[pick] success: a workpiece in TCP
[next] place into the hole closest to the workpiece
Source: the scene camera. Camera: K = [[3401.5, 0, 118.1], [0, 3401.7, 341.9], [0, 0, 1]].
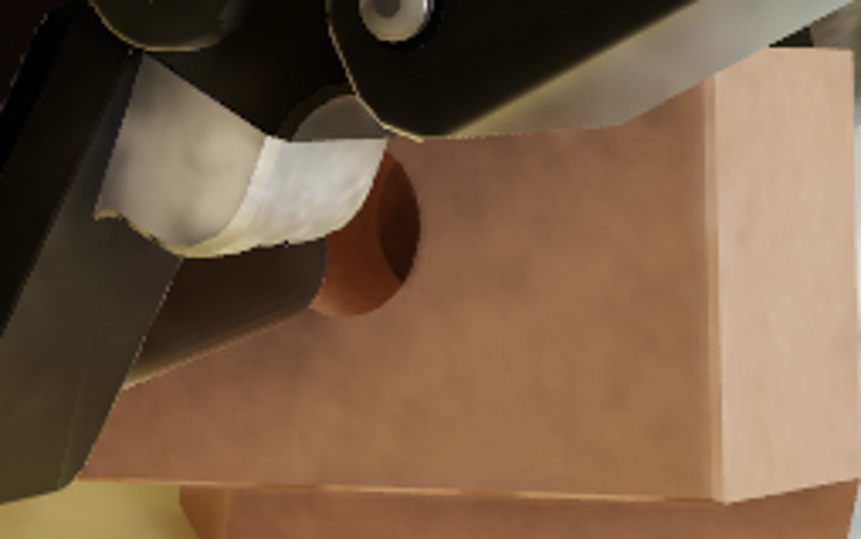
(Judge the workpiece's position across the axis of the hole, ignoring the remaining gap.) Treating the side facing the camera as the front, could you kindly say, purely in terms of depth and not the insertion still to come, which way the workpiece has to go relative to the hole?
Toward the front

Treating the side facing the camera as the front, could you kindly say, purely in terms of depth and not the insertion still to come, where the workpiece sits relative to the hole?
Behind it

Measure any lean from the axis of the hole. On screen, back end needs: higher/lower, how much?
Higher, 10°

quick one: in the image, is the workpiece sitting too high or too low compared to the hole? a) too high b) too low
b

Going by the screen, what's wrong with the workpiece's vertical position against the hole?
It's low

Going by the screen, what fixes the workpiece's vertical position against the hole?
Bring it higher
